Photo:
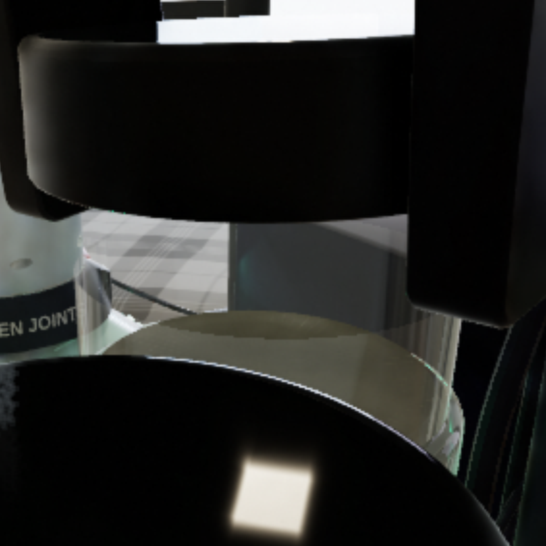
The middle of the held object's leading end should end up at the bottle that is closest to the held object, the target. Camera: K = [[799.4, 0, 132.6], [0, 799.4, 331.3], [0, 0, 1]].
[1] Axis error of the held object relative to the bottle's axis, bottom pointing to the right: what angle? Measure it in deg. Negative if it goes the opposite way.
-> 0

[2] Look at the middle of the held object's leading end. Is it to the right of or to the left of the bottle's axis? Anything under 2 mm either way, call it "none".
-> none

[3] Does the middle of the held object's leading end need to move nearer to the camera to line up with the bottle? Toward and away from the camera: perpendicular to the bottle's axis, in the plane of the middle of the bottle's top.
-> no

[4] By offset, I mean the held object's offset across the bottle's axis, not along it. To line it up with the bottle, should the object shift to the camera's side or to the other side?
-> the other side
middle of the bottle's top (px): (258, 370)
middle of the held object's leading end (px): (260, 161)
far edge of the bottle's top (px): (259, 308)
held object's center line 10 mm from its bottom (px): (263, 52)
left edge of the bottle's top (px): (93, 364)
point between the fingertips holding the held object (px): (260, 241)
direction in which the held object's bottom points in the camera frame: [0.04, 0.92, 0.40]
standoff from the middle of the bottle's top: 24 mm
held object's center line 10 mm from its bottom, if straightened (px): (264, 52)
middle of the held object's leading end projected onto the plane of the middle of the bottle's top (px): (254, 381)
